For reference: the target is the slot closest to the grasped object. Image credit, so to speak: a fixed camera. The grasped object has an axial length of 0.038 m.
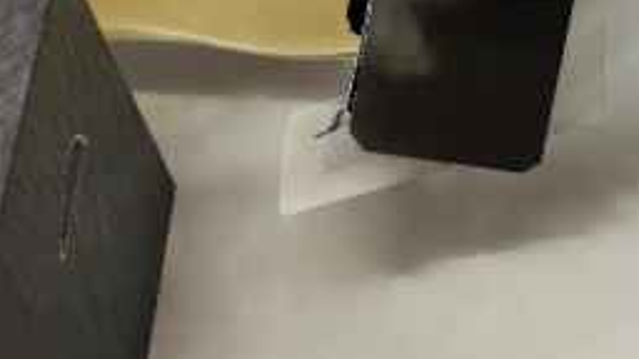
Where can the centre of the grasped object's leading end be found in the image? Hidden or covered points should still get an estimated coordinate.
(284, 158)

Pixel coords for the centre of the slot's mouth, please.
(69, 189)

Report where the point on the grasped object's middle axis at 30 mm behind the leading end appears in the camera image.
(537, 81)

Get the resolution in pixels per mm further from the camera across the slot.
2.3

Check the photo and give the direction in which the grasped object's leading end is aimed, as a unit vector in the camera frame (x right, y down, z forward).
[-0.95, 0.29, 0.14]

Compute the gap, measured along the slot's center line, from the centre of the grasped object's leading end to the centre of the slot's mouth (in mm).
24 mm

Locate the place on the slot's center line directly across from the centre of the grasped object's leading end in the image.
(262, 119)

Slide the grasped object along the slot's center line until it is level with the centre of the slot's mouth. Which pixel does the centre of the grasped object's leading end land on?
(92, 227)

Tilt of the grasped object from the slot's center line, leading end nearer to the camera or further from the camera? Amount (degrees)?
nearer, 1°

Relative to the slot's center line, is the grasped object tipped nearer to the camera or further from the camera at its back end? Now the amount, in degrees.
further, 1°

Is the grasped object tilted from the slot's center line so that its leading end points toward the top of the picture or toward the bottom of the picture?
up

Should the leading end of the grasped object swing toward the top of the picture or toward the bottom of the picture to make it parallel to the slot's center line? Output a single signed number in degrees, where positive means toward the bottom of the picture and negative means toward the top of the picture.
+3

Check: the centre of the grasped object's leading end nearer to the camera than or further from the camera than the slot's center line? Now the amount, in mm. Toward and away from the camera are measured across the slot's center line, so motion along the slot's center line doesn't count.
further, 4 mm

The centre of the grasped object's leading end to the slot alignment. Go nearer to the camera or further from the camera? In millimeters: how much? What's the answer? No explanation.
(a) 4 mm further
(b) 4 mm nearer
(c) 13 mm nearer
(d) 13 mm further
b
